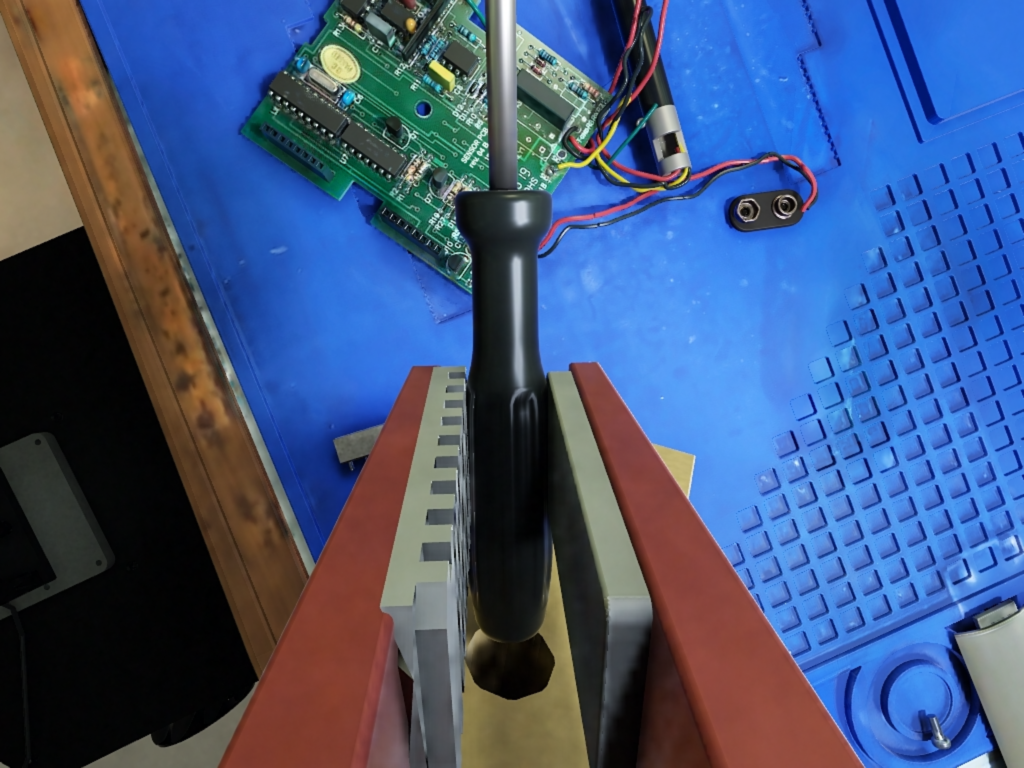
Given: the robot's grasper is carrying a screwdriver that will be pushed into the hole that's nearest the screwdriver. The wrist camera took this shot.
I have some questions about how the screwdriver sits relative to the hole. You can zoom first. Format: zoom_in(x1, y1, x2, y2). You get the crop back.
zoom_in(300, 338, 730, 768)
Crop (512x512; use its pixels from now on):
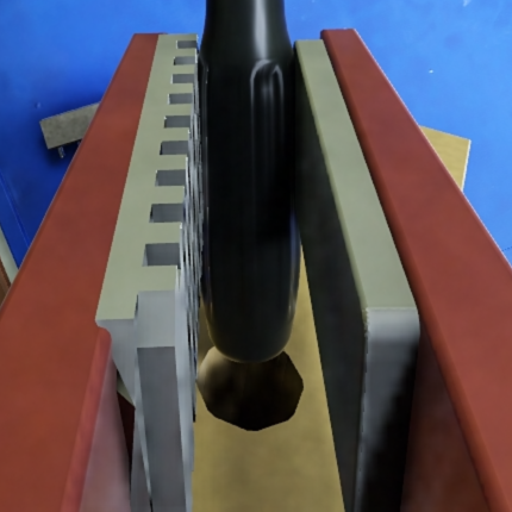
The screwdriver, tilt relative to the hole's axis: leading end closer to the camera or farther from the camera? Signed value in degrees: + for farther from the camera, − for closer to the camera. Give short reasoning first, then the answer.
If it were straight, the screwdriver would be seen about 43° from end-on
It's seen about 49° from end-on
Its back end leans 49 - 43 = 6° farther from the camera, so its leading end points closer to the camera
So: -6
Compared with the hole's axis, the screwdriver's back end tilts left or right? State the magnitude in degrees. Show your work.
Leading end at (250, 342)
30 mm back along its center line: (247, 112)
If it were straight, that would be at (286, 129)
The difference has a component of 42.9 px left
At about 9.64 px/mm, that's 42.9 / 9.64 = 4.5 mm
Its back end leans asin(4.5 / 30) = 9° that way, so its leading end points right
So: Left, 9°
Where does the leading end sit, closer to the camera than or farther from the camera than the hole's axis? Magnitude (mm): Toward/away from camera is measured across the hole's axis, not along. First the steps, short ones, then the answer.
Leading end at (250, 342), hole at (249, 381)
Gap along the axis ≈ 3.6 mm
Pushed straight in, it lands at (247, 363)
Its miss has a component of 16.4 px farther from the camera
Scale that way ≈ 6.92 px/mm
Offset = 16.4 / 6.92 = 2.4 mm
So: Farther, 2.4 mm
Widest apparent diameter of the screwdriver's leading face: 79 px
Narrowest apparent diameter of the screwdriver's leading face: 56 px
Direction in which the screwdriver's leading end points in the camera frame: [0.01, 0.95, 0.32]
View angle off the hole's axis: 40°
